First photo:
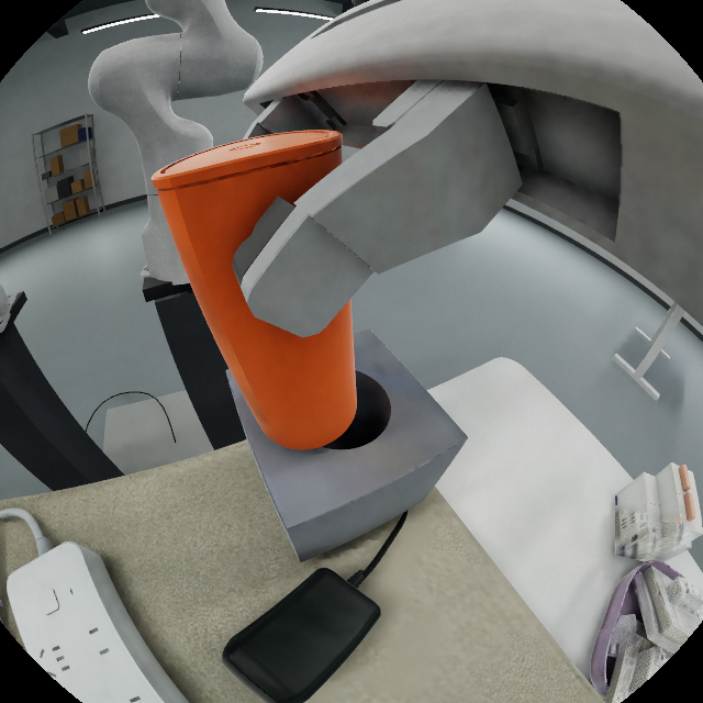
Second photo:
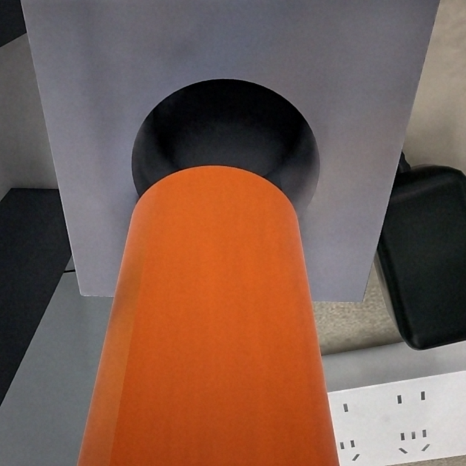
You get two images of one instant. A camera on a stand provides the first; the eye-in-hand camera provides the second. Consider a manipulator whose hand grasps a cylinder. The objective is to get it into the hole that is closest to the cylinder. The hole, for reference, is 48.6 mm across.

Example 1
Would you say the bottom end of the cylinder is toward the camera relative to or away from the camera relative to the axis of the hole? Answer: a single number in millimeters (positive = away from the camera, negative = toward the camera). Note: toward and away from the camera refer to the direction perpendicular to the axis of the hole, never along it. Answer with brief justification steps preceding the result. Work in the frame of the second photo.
The second photo: leading end at (215, 232), hole at (225, 173)
The first photo: leading end at (306, 404), hole at (339, 404)
Let g be the gap along the axis, d the offset away from the second photo's camera, and s the offset to the right in the second photo
s ≈ -2.3 mm
In the second photo it looks 16.2 mm out along the axis: 0.45 g + 0.89 d + 0.02 s = 16.2
In the first photo it looks -1.6 mm out along the axis: 0.62 g - 0.4 d - 0.67 s = -1.6
Solving: g = 5.1 mm, d = 15.7 mm
So: +15.7
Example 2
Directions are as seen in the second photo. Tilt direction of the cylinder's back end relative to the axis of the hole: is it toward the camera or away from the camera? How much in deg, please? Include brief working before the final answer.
Leading end at (215, 232)
50 mm back along its center line: (211, 408)
If it were straight, that would be at (207, 384)
The difference has a component of 27.2 px away from the camera
At about 3.34 px/mm, that's 27.2 / 3.34 = 8.1 mm
Its back end leans asin(8.1 / 50) = 9° that way, so its leading end points toward the camera
So: Away, 9°
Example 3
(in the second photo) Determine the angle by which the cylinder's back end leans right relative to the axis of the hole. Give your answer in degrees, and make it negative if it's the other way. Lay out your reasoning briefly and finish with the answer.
Leading end at (215, 232)
50 mm back along its center line: (211, 408)
If it were straight, that would be at (207, 384)
The difference has a component of 3.9 px right
At about 5.28 px/mm, that's 3.9 / 5.28 = 0.7 mm
Its back end leans asin(0.7 / 50) = 1° that way, so its leading end points left
So: +1
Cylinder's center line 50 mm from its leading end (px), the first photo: (282, 318)
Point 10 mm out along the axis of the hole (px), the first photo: (340, 390)
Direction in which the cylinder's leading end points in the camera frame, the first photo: [0.05, 0.69, 0.73]
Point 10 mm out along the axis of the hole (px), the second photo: (225, 191)
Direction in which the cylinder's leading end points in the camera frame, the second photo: [-0.01, -0.69, 0.73]
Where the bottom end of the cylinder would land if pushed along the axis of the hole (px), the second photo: (215, 222)
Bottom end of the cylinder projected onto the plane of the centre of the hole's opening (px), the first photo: (306, 411)
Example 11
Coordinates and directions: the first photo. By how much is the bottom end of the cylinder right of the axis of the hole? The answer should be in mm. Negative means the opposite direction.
-15.0
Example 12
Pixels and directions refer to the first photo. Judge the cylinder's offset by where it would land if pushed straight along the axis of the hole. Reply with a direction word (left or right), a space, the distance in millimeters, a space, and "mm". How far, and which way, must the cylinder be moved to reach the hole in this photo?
right 15.0 mm
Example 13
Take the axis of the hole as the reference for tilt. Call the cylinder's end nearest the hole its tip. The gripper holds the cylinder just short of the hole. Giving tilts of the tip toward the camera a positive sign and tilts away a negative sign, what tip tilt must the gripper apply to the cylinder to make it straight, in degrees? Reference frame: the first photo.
+5°
